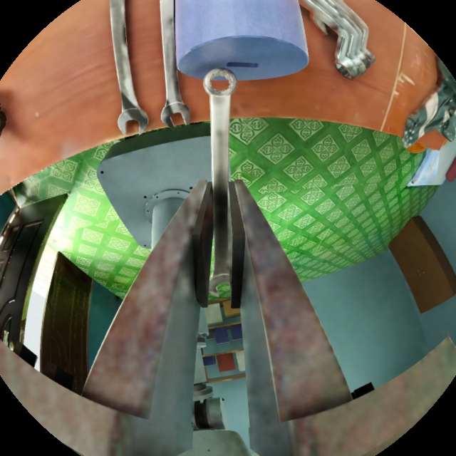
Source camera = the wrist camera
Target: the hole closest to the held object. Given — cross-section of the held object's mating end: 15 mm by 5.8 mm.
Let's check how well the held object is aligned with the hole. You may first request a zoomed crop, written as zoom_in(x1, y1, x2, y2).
zoom_in(150, 40, 300, 190)
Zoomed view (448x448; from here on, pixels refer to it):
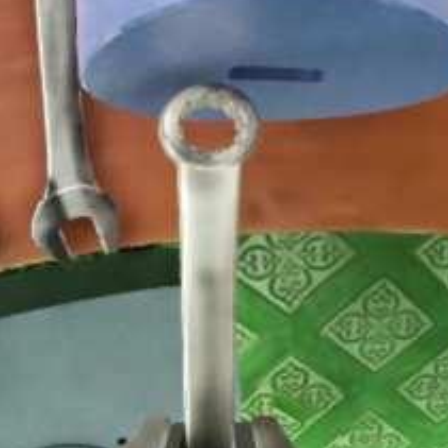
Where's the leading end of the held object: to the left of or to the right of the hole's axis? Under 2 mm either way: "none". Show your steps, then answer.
Leading end at [209, 85], hole at [277, 74]
Gap along the axis ≈ 3.0 mm
Pushed straight in, it lands at [208, 69]
Its miss has a component of 68.8 px left
Scale that way ≈ 6.56 px/mm
Offset = 68.8 / 6.56 = 10.5 mm
So: left
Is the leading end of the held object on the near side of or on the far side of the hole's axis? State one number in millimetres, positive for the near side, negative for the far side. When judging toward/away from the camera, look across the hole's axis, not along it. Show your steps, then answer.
Leading end at [209, 85], hole at [277, 74]
Gap along the axis ≈ 3.0 mm
Pushed straight in, it lands at [208, 69]
Its miss has a component of 8.7 px to the near side
Scale that way ≈ 2.08 px/mm
Offset = 8.7 / 2.08 = 4.2 mm
So: 4.2
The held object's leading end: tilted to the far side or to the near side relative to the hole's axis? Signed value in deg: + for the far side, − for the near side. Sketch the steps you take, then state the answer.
If it were straight, the held object would be seen about 70° from end-on
It's seen about 69° from end-on
Its back end leans 70 - 69 = 1° to the near side, so its leading end points to the far side
So: 1
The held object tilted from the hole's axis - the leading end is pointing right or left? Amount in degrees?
4° right
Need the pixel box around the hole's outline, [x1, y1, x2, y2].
[224, 66, 332, 83]
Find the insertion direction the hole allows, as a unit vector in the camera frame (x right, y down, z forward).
[-0.06, -0.87, -0.48]
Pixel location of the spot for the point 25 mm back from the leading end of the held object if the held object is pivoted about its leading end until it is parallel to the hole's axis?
[220, 234]
